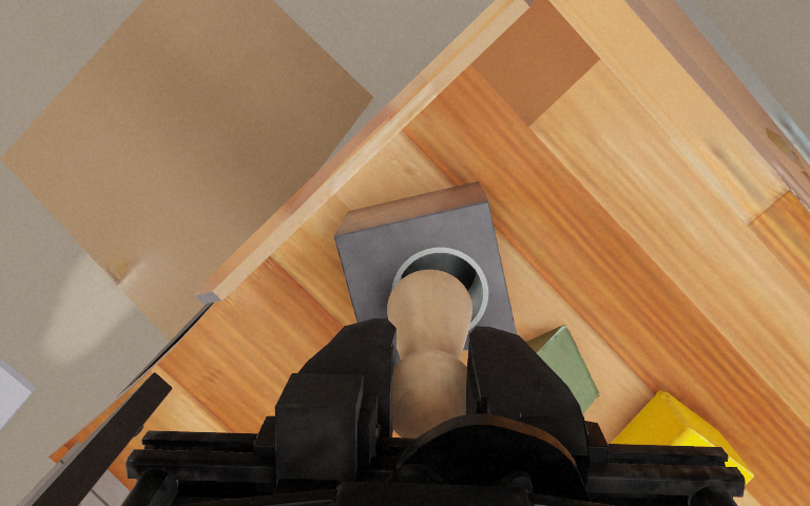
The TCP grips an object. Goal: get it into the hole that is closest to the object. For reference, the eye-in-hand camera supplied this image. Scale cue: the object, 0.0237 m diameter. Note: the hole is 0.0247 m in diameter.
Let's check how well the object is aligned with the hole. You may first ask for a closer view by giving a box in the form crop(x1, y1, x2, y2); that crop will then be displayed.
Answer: crop(310, 180, 570, 440)
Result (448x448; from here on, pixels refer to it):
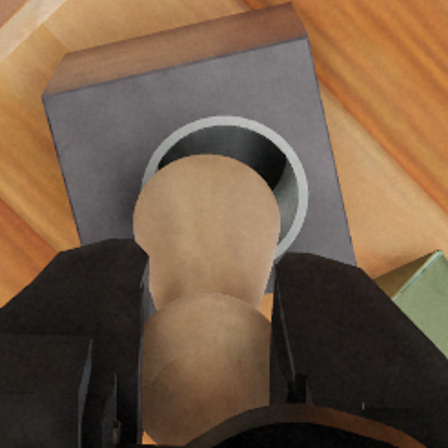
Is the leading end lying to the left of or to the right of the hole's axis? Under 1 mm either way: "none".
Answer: Left
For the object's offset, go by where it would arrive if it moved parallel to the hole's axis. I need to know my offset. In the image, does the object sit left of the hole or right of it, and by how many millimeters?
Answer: Left of it, 3.1 mm
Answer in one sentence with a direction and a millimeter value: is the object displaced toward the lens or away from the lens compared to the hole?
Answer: It is displaced 2.3 mm away from the lens.
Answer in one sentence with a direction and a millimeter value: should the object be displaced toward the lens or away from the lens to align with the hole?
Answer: It should be displaced 2.3 mm toward the lens.
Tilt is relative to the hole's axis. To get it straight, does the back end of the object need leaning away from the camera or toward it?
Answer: Toward the camera
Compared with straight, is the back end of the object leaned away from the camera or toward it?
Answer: Away from the camera
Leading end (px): (206, 223)
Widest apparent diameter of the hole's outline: 149 px
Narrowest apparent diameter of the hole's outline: 141 px
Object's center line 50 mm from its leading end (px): (208, 373)
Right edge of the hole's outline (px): (298, 194)
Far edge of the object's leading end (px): (209, 290)
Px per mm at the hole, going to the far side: 5.8
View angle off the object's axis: 21°
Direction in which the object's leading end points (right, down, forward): [0.03, -0.29, 0.96]
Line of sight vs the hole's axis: 17°
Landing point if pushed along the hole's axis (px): (206, 210)
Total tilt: 3°
